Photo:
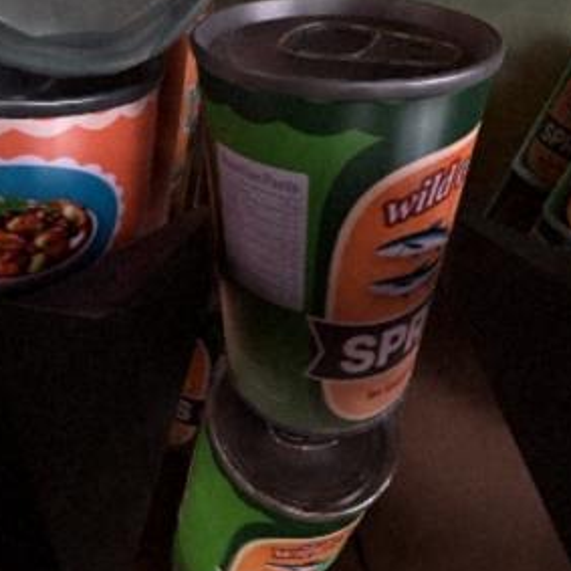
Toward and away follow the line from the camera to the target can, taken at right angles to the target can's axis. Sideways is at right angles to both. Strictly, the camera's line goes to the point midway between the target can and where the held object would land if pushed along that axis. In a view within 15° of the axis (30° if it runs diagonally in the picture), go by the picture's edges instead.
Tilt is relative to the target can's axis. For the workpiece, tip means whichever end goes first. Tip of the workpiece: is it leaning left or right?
Right.
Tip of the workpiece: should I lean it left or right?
Left.
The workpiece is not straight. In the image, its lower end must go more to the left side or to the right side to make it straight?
left
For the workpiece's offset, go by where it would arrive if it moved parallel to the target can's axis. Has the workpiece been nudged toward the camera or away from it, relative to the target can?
Away from it
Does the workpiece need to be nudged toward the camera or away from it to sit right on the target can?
Toward it
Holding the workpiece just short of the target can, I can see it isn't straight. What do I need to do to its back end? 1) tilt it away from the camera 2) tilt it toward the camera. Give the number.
1
